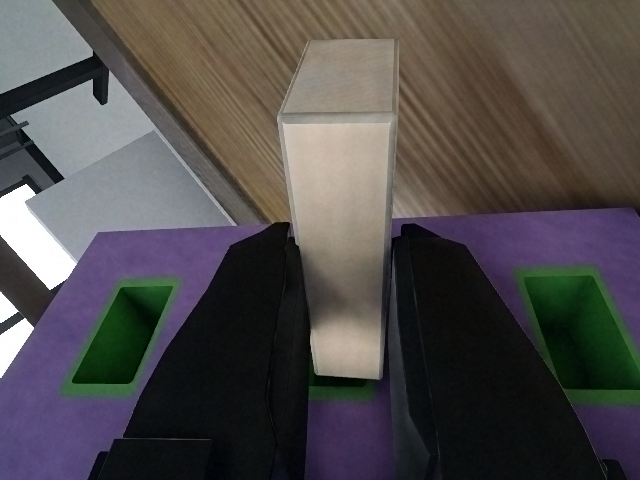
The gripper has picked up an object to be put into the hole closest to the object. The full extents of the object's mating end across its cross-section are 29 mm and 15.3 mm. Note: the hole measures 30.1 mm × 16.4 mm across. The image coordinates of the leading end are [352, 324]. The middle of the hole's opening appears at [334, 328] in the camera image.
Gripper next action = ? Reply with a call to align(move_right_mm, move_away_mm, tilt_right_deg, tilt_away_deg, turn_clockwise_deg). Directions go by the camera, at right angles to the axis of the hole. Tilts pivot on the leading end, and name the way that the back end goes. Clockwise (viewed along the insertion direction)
align(-4.6, 0.6, -4, -1, -2)
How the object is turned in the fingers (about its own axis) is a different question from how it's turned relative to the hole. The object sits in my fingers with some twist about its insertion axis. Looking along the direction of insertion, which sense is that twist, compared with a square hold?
Clockwise
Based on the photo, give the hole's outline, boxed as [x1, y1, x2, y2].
[294, 280, 368, 386]
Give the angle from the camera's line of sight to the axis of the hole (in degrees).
35.1°
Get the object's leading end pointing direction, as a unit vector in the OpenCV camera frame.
[0.07, 0.74, 0.67]
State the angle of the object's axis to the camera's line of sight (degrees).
36.7°
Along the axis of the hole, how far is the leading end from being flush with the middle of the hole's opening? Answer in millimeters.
1.3 mm
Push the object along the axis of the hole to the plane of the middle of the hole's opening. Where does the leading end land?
[353, 327]
